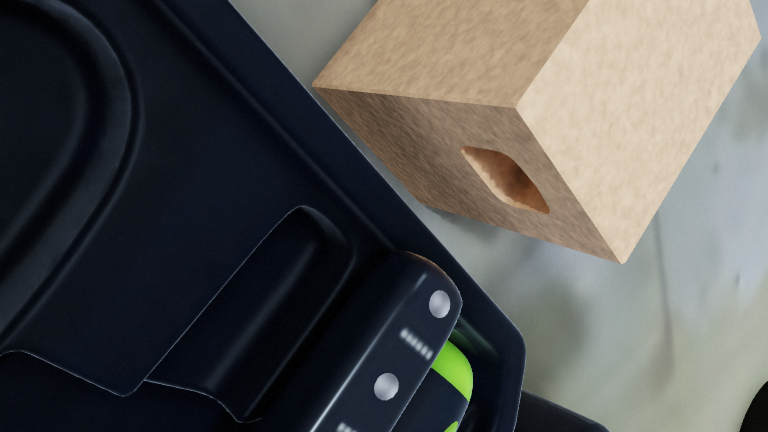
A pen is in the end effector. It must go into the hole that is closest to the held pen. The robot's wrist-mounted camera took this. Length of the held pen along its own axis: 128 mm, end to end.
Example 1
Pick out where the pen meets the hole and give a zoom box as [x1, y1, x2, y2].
[270, 30, 670, 430]
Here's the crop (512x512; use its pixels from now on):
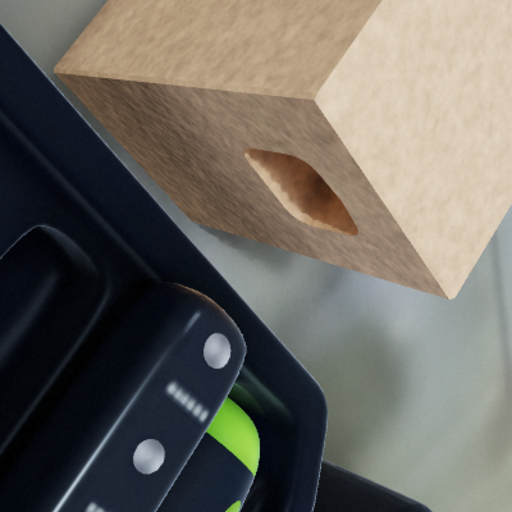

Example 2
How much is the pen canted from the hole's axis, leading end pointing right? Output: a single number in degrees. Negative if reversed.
-1

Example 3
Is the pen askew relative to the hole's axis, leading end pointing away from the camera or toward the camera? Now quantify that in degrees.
0°

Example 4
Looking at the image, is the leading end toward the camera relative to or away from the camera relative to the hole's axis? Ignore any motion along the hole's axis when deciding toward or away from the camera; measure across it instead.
toward

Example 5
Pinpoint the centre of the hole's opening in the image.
(302,193)

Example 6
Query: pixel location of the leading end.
(210,303)

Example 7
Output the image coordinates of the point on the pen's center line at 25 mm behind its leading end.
(96,473)

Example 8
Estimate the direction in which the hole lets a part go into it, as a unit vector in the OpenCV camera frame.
[0.57, -0.79, 0.22]

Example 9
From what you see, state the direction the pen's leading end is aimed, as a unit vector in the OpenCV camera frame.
[0.56, -0.80, 0.22]

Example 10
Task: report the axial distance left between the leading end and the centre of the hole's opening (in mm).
20.1 mm

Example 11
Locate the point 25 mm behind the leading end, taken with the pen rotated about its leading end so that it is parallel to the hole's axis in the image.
(94,472)

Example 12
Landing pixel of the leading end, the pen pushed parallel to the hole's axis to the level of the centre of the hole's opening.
(294,179)

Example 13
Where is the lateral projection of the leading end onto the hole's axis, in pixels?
(220,314)
